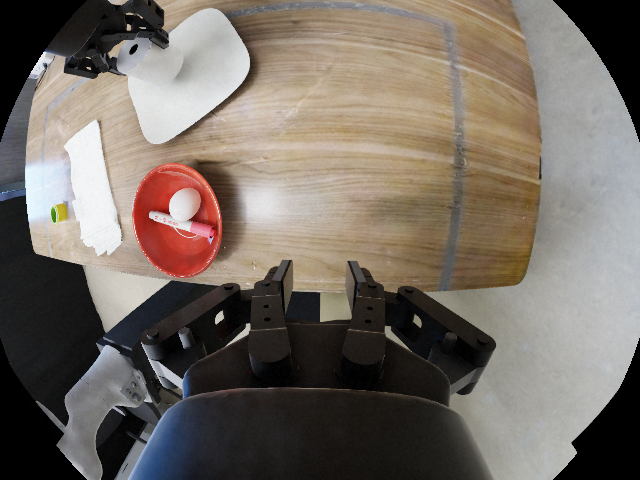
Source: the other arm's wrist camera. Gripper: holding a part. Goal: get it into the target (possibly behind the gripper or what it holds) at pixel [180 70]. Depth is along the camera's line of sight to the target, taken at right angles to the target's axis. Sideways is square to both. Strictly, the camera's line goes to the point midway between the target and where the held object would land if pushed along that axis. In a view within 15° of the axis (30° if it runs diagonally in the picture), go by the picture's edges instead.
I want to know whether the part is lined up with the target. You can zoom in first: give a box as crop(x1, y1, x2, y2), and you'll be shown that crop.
crop(100, 0, 290, 190)
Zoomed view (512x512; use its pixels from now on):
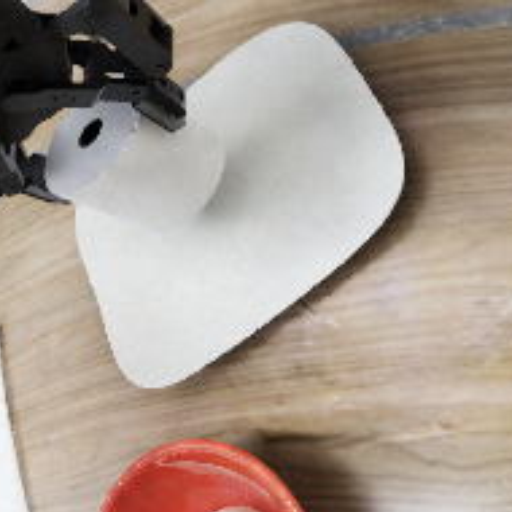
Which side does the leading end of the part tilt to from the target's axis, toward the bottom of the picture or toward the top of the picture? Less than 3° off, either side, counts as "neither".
neither
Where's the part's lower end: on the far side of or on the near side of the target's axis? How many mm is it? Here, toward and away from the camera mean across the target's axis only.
Unclear from this view: probably between 12.0 mm to the far side and 23.0 mm to the far side. A closer look or another angle would help.
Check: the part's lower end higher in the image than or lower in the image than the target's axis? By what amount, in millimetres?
lower, 8.1 mm
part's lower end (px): [177, 180]
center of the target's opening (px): [216, 189]
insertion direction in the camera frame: [0.01, -0.26, 0.97]
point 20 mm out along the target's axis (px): [199, 178]
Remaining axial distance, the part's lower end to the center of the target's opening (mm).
Can't tell exactly from this far: roughly 13 to 57 mm. A closer look would help.
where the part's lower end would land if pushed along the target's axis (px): [193, 190]
